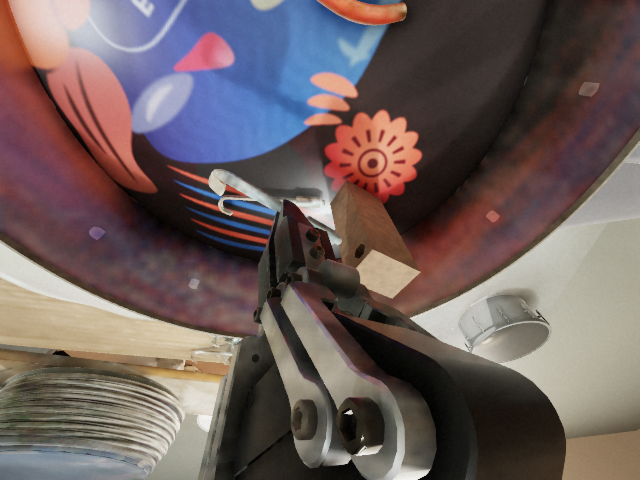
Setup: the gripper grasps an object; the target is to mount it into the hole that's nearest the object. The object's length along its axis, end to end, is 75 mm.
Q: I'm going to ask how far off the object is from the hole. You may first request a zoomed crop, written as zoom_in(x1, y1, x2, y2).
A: zoom_in(290, 210, 390, 310)
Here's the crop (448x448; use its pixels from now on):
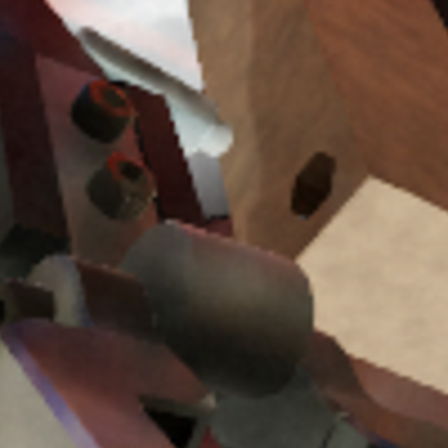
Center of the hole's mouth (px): (312,185)
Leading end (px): (227,142)
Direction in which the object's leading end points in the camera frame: [0.85, 0.47, 0.22]
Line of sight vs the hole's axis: 60°
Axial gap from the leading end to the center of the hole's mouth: 10 mm
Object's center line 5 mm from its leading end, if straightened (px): (194,127)
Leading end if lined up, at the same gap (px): (245,154)
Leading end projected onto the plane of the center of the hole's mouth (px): (291,172)
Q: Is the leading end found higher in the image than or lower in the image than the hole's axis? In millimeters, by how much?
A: 0 mm
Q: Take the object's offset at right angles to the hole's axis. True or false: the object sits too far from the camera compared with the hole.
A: True
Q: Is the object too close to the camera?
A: No.
